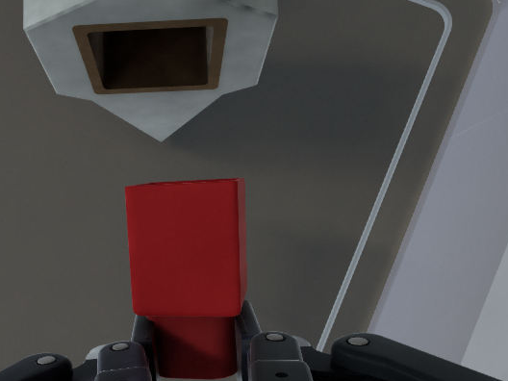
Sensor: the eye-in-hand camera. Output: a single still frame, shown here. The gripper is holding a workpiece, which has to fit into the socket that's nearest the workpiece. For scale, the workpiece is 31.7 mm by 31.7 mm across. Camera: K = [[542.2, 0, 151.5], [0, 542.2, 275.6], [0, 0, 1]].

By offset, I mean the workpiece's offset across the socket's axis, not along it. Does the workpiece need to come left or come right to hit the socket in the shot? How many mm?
Left, 9.7 mm
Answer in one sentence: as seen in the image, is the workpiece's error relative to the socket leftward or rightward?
Its error is rightward.
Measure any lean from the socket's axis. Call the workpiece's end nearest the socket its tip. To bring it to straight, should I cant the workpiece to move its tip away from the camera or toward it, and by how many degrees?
Tip away from the camera, 17°
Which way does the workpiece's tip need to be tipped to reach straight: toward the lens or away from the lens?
Away from the lens, by 17°.
